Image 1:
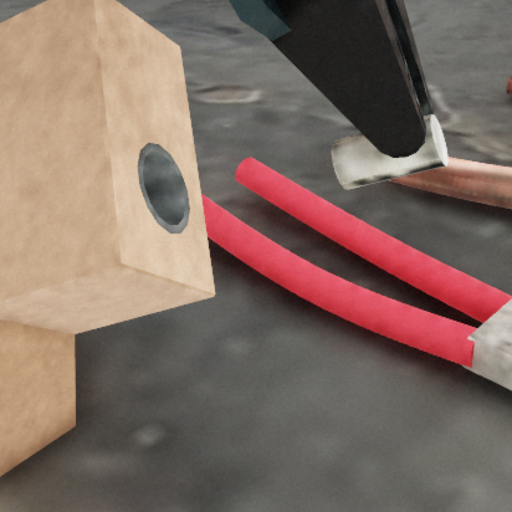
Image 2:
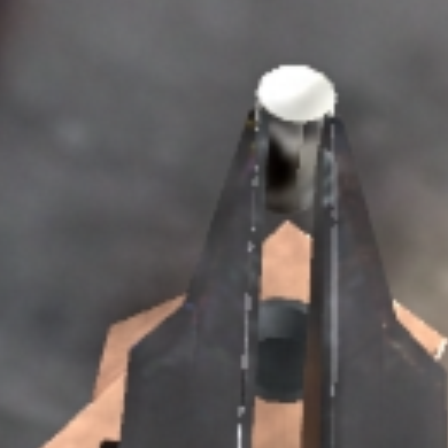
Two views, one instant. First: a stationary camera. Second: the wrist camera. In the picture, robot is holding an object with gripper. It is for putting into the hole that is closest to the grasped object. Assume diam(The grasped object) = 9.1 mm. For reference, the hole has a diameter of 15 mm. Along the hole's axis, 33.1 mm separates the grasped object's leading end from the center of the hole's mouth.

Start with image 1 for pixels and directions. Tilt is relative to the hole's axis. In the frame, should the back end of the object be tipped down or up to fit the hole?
up
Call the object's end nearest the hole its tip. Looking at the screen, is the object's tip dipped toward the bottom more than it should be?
No
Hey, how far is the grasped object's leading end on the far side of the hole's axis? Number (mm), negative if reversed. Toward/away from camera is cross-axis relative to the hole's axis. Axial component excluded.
3.8
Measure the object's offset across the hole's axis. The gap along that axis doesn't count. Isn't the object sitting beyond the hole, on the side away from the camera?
Yes
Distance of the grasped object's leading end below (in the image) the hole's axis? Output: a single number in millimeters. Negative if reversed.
6.2
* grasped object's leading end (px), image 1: [341, 165]
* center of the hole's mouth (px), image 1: [164, 188]
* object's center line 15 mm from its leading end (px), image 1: [423, 144]
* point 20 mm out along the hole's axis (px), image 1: [257, 156]
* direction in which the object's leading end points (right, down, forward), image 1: [-0.86, 0.24, 0.46]
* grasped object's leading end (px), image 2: [284, 186]
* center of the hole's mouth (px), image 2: [282, 349]
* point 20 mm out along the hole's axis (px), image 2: [291, 284]
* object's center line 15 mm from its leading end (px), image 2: [294, 108]
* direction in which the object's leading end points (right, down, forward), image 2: [-0.05, 0.63, 0.78]
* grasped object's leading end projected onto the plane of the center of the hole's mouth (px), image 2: [271, 308]
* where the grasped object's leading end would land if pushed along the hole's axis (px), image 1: [183, 215]
